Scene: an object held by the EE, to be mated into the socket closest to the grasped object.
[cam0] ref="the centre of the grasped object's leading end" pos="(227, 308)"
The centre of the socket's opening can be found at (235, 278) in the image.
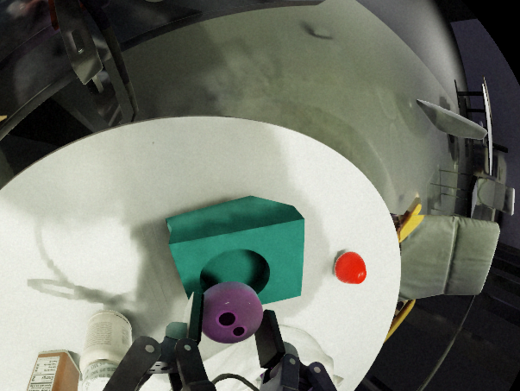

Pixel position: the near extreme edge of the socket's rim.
(231, 249)
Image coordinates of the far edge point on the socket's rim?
(238, 302)
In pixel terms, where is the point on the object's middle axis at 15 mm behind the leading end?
(231, 320)
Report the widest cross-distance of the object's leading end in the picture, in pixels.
63 px
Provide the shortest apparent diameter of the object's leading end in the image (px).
50 px
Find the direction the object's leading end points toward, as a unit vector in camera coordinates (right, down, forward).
[-0.11, -0.25, 0.96]
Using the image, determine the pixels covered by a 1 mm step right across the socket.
1.4
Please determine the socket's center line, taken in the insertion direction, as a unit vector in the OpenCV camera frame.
[-0.07, -0.48, 0.88]
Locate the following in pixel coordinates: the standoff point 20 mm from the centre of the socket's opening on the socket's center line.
(239, 298)
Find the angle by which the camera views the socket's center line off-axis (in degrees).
42 degrees
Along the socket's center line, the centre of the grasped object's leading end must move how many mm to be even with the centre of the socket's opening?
13.7 mm
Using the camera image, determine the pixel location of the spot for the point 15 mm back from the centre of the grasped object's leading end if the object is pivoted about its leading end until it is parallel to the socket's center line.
(230, 324)
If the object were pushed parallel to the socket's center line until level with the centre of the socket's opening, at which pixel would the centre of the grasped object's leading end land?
(226, 294)
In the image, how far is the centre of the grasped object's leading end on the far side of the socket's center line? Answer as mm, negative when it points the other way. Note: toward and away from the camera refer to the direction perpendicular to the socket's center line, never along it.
15.1
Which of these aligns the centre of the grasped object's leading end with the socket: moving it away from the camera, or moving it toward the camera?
toward
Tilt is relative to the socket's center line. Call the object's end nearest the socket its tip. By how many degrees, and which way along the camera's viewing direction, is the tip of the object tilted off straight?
14° away from the camera
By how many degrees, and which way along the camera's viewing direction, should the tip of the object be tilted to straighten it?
14° toward the camera
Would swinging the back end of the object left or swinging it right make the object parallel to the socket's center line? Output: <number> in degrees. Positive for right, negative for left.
-4
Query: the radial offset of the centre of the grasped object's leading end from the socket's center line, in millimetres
17.3 mm
